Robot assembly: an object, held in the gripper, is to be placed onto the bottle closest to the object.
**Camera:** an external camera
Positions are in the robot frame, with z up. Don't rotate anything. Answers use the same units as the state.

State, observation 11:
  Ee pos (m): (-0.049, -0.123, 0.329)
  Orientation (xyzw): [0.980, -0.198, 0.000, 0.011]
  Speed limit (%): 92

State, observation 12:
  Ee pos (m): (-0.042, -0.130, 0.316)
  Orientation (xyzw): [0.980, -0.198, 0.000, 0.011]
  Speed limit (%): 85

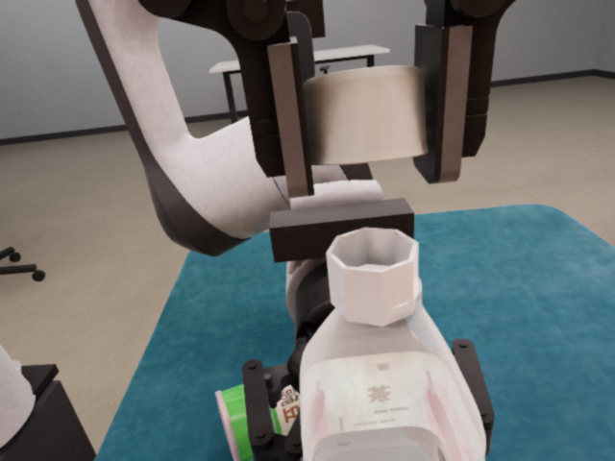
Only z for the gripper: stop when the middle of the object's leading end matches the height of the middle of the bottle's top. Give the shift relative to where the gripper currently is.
(0.000, 0.000, -0.025)
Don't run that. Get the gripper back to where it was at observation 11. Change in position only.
(-0.007, 0.007, 0.013)
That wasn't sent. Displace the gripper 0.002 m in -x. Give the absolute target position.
(-0.044, -0.130, 0.316)
